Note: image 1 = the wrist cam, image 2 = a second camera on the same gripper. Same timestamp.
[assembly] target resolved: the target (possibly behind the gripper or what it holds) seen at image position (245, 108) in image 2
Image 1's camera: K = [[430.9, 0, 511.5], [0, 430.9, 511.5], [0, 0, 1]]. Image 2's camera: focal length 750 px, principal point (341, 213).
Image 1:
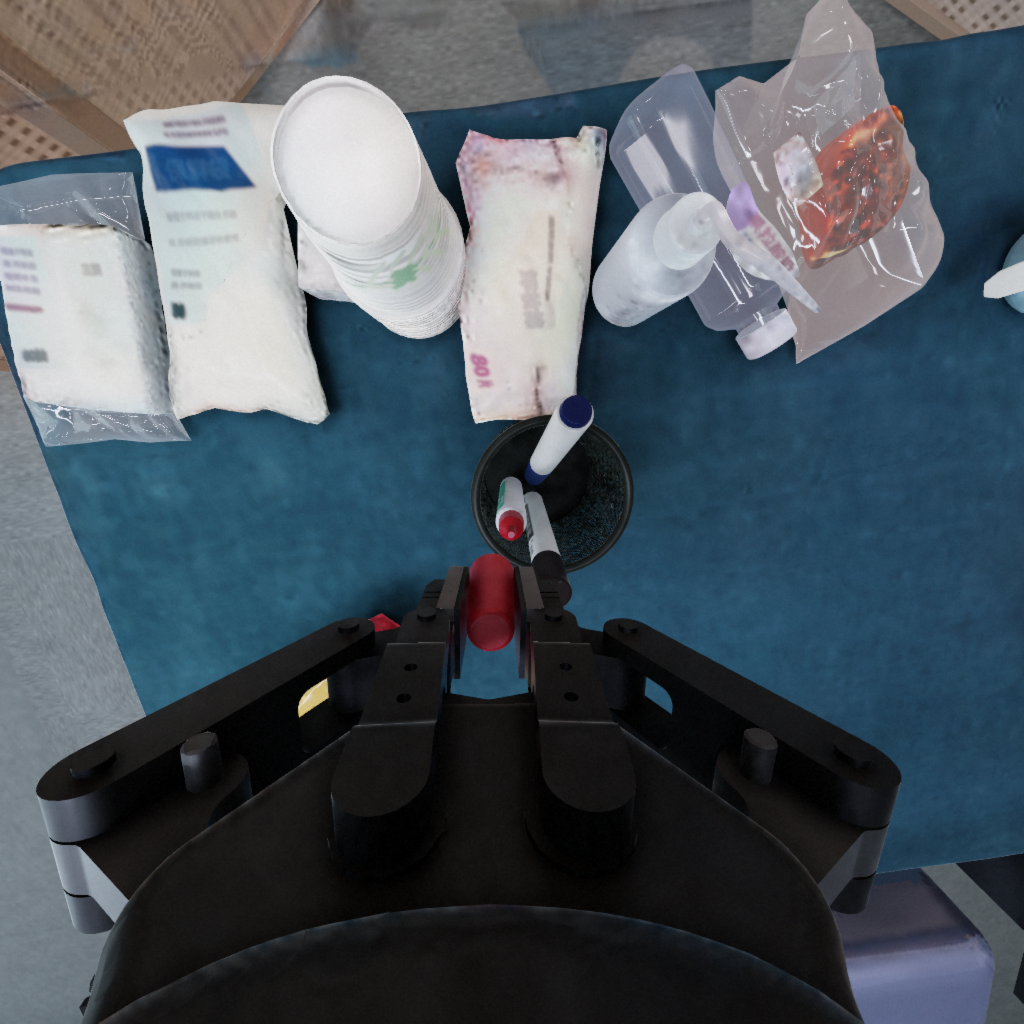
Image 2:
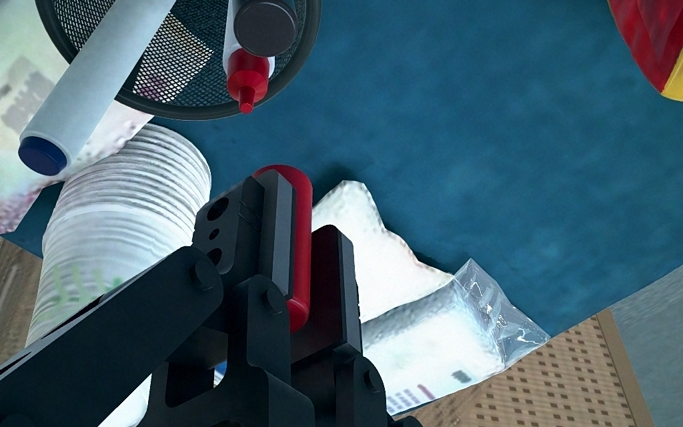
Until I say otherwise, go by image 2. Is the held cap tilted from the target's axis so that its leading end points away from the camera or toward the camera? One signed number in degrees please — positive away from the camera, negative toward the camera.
1
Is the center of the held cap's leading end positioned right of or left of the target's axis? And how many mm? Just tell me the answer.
Right, 11 mm
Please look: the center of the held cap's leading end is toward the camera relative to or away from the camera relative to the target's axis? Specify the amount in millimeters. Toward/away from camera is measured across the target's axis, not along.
Away, 2 mm
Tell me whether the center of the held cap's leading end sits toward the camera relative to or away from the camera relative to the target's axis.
Away
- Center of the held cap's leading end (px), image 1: (491, 574)
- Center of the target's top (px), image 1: (511, 534)
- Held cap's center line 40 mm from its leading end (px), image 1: (490, 625)
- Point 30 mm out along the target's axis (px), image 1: (514, 556)
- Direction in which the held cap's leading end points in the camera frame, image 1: [-0.04, -0.26, 0.97]
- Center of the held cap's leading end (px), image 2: (279, 190)
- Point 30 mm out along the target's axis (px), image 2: (239, 173)
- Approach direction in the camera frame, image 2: [-0.03, -0.68, 0.74]
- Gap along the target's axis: 33 mm
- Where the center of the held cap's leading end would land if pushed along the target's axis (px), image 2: (282, 117)
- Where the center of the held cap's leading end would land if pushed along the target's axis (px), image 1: (492, 547)
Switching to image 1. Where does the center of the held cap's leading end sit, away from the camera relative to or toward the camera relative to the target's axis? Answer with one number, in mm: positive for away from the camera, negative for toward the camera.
6
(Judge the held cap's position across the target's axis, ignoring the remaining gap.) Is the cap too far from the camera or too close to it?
Too far from the camera, by 6 mm.
